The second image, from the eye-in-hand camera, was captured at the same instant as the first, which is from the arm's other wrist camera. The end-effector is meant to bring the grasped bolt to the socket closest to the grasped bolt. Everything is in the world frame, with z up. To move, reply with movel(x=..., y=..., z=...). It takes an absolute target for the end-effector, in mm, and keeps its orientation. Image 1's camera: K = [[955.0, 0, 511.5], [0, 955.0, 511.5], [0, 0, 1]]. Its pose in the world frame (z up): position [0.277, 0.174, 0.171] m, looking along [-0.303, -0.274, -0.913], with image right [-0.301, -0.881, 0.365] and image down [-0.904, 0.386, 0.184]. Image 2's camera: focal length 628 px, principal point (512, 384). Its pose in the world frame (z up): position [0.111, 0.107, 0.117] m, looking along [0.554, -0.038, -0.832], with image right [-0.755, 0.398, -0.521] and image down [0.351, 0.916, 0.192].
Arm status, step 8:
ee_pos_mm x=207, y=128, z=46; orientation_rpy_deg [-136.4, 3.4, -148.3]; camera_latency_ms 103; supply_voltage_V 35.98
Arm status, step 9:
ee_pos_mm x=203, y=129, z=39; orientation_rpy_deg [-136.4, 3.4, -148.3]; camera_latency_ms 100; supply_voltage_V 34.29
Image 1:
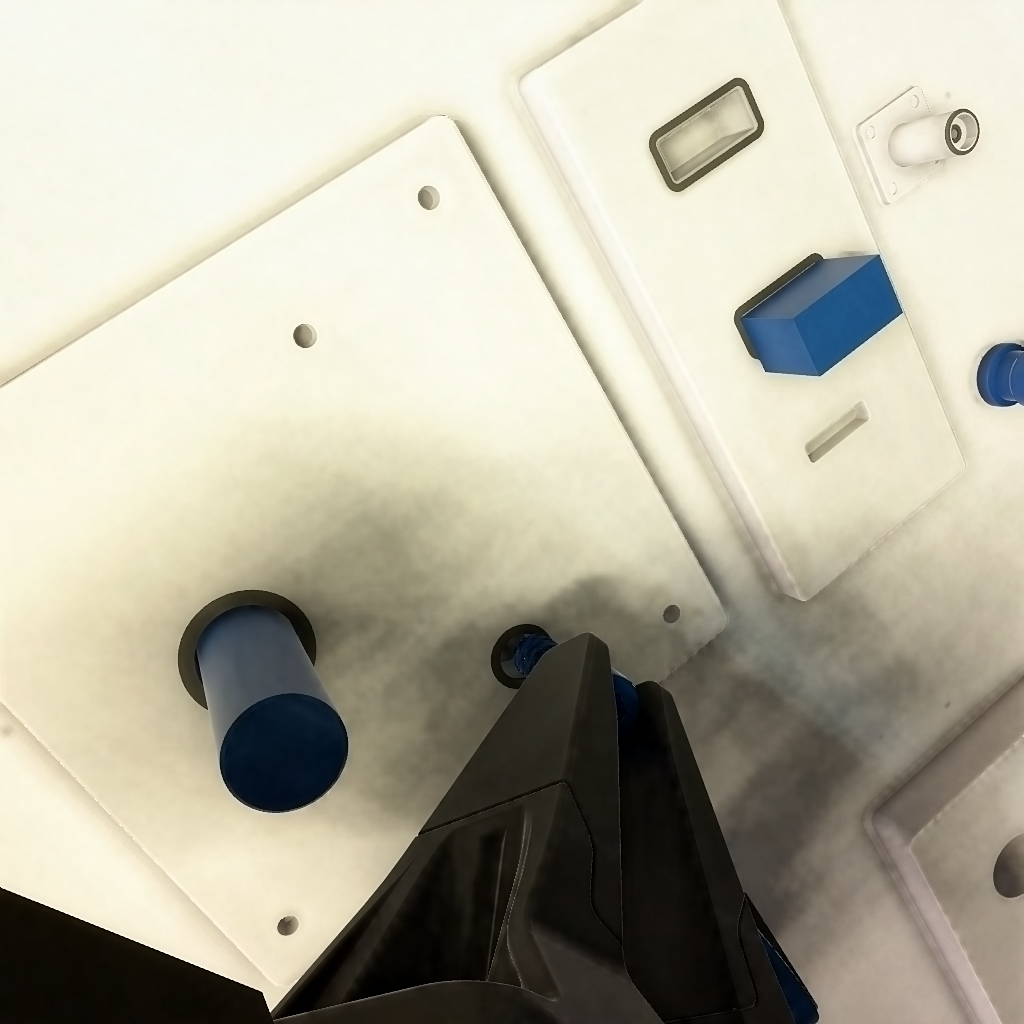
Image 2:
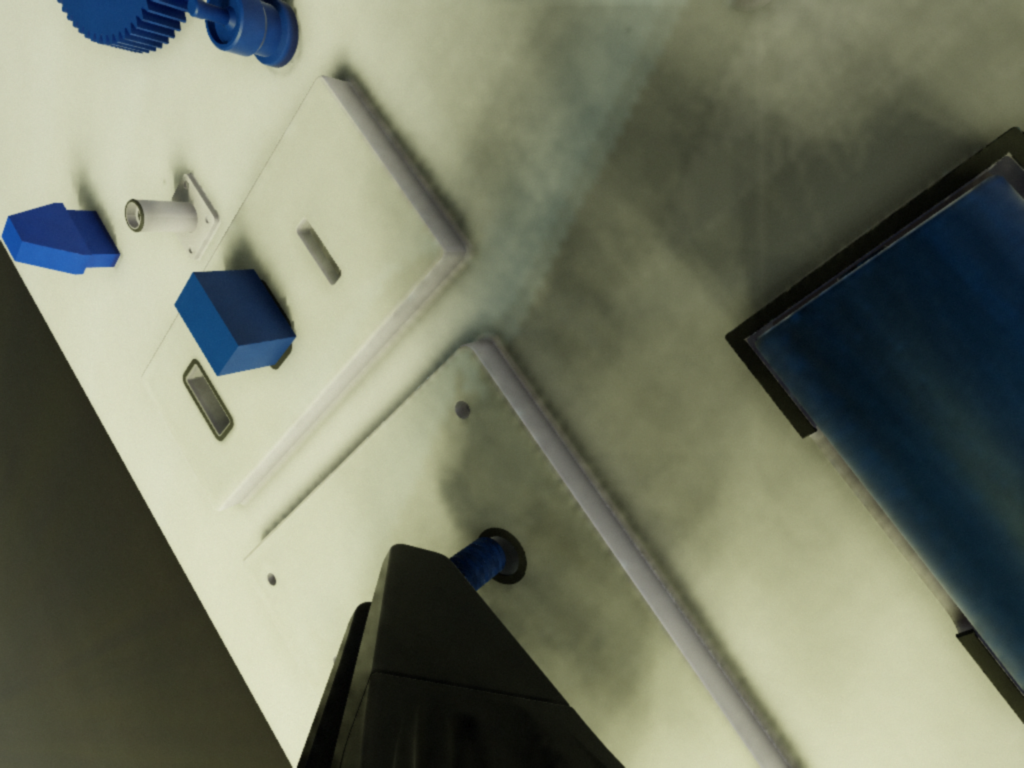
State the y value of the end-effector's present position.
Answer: 129 mm
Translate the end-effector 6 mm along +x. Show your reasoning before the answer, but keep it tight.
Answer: Now at x=203, y=129, z=39
Move by x=6, y=0, z=0
x: 203 + 6 = 209
y: 129 + 0 = 129
z: 39 + 0 = 39
So: movel(x=209, y=129, z=39)
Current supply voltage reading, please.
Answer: 34.29 V
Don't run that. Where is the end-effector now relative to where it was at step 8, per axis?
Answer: x=-4, y=1, z=-7
